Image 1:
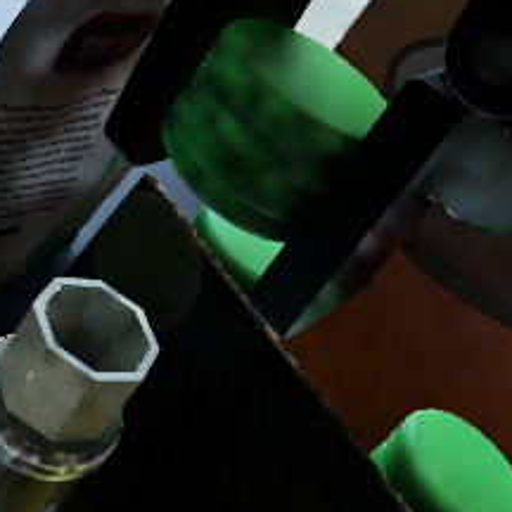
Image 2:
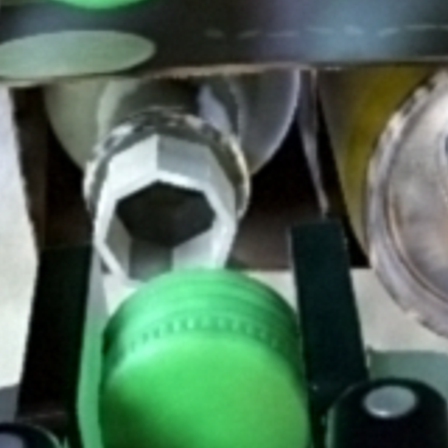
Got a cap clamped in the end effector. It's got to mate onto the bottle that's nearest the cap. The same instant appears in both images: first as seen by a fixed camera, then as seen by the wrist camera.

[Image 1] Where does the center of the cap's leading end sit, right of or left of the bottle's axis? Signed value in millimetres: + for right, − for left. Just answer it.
4.7

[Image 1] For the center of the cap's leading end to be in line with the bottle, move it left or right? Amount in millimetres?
4.7 mm left

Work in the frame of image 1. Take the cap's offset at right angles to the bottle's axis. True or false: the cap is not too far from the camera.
True

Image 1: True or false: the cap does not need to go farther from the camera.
False
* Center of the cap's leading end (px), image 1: (244, 179)
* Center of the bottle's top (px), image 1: (98, 326)
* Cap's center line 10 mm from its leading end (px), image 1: (285, 121)
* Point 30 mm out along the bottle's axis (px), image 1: (200, 179)
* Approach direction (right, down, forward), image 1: [-0.51, 0.74, 0.44]
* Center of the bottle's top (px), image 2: (164, 234)
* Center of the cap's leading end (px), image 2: (204, 354)
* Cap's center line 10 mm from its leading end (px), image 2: (205, 398)
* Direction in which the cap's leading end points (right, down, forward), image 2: [-0.01, -0.50, 0.87]
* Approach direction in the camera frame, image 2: [-0.01, -0.50, 0.87]
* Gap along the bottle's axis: 35.0 mm
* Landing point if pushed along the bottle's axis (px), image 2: (201, 233)
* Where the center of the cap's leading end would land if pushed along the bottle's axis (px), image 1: (119, 354)

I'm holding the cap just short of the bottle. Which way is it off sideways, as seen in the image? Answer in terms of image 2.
Right.

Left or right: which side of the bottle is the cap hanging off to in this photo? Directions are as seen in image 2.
right
